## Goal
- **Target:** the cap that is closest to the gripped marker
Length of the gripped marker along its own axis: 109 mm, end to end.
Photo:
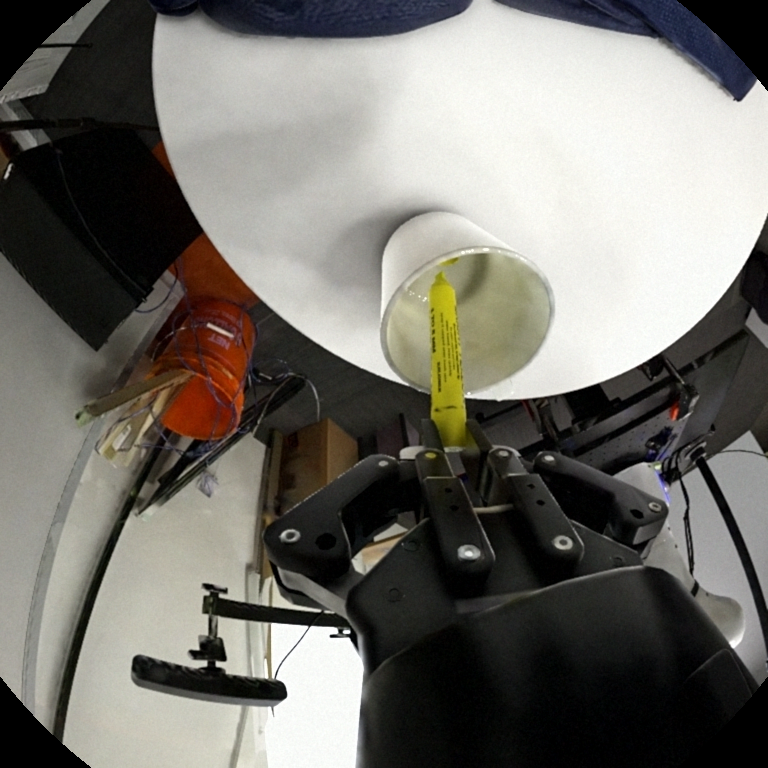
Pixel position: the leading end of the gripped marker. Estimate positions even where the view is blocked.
[440, 271]
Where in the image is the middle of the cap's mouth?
[446, 260]
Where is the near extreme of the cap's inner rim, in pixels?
[446, 255]
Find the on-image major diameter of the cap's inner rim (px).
23 px
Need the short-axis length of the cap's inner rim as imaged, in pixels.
10 px
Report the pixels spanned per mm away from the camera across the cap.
0.7
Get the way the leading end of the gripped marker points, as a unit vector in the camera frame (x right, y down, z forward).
[0.02, -0.95, 0.32]
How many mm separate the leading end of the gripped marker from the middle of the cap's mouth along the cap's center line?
5 mm
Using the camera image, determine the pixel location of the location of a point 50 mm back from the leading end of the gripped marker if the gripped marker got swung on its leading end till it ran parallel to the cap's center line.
[452, 349]
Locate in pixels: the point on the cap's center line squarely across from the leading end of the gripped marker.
[448, 267]
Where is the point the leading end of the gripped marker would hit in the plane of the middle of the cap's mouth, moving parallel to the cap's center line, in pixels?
[439, 264]
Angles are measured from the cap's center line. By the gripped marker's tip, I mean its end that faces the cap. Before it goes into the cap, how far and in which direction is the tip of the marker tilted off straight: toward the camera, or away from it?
14.4° away from the camera
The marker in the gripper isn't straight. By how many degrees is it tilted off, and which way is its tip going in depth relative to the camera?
14.4°, tip away from the camera
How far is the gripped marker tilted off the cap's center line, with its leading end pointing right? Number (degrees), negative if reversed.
3.6
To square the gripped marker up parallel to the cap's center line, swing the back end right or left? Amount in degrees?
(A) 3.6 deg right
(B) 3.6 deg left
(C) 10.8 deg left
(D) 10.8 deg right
A
